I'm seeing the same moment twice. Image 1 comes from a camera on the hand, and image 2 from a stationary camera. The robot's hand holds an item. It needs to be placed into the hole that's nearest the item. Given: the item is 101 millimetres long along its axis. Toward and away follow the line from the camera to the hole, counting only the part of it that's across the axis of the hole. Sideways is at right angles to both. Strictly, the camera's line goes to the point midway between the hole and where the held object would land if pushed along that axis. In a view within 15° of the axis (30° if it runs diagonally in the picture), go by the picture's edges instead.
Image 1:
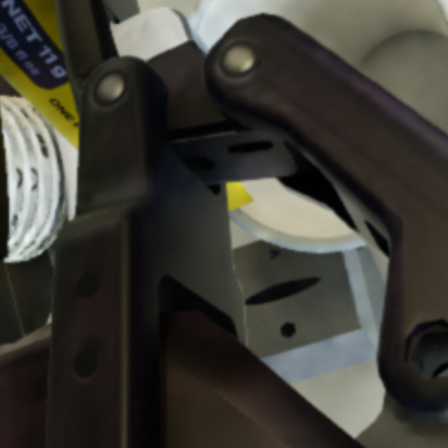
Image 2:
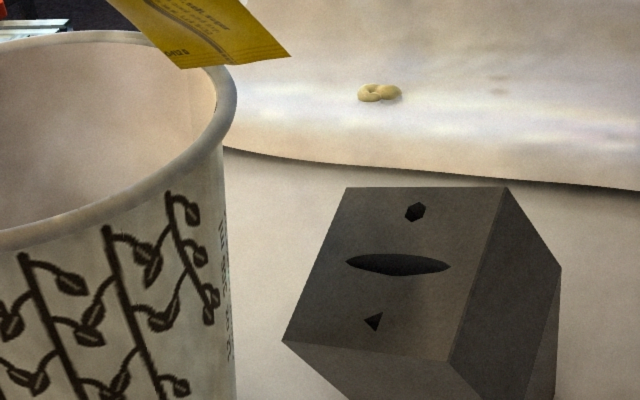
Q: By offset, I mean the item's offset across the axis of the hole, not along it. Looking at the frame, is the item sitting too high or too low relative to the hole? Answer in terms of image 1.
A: Too low
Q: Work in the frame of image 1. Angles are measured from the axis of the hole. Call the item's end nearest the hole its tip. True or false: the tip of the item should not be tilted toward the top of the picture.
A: False
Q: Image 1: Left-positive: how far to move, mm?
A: 0.9 mm
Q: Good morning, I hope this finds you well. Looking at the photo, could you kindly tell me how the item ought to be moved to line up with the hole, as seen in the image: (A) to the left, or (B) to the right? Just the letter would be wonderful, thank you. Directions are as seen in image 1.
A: A
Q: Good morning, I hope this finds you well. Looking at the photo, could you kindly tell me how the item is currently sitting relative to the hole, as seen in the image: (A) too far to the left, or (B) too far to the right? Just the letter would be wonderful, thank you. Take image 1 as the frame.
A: B
